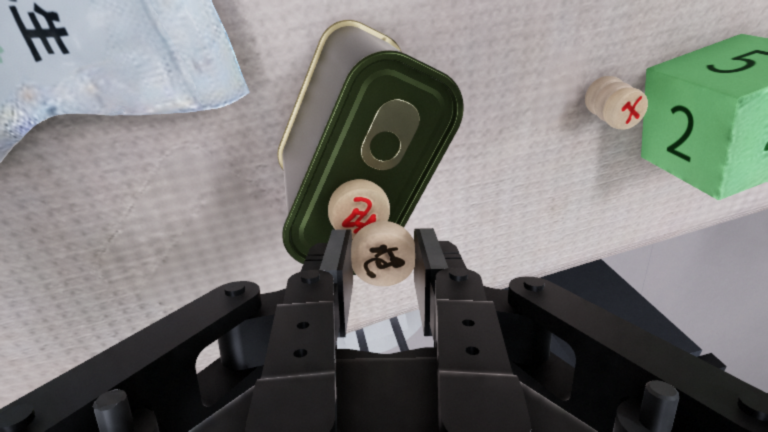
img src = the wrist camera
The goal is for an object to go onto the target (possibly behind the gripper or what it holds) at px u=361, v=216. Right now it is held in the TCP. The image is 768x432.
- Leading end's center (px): (383, 246)
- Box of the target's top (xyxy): [331, 189, 390, 241]
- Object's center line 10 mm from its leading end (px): (383, 262)
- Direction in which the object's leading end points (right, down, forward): [-0.02, -0.49, 0.87]
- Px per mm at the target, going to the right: 2.6
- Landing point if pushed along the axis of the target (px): (375, 228)
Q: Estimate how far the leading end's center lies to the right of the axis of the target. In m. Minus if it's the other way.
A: +0.003
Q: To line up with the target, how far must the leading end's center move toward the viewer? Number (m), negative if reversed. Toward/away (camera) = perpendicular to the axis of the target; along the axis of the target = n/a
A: +0.008
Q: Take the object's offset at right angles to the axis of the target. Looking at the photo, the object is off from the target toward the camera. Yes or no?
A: No
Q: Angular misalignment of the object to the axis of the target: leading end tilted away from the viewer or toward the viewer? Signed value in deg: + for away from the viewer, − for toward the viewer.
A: +5
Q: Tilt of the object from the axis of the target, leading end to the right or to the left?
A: Right
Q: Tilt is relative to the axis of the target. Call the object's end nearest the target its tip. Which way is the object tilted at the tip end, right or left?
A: Right
